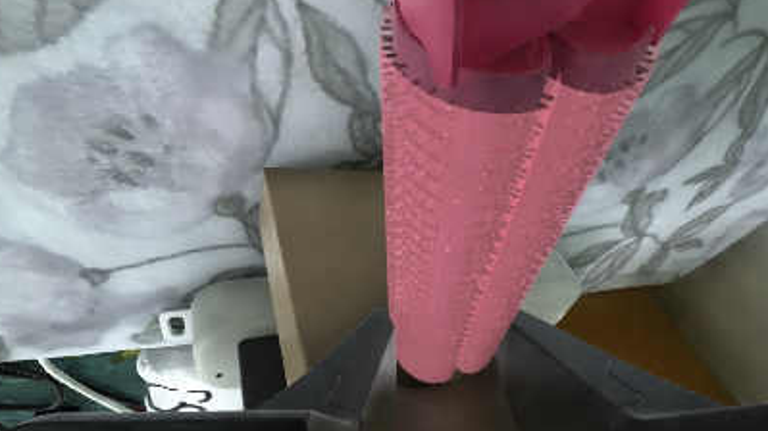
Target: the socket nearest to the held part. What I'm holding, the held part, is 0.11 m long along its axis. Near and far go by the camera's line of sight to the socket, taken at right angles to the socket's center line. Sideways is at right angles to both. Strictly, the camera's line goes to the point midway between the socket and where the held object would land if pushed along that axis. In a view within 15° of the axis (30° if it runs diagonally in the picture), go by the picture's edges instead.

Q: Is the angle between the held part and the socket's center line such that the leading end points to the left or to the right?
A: Right
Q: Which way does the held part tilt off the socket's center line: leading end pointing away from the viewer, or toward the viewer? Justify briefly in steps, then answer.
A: If it were straight, the held part would be seen about 41° from end-on
It's seen about 22° from end-on
Its tail end leans 41 - 22 = 19° toward the viewer, so its leading end points away from the viewer
So: Away
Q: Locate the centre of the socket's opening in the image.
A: (415, 342)
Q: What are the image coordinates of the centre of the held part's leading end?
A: (442, 334)
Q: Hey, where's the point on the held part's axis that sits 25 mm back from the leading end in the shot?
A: (452, 290)
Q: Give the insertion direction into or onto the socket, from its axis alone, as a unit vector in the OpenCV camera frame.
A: [-0.26, 0.67, 0.70]
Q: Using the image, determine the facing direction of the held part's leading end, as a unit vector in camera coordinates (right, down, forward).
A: [0.02, 0.50, 0.86]
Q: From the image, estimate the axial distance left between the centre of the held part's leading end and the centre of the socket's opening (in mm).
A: 6.0
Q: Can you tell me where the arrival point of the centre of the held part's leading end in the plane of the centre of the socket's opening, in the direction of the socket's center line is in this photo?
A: (434, 347)
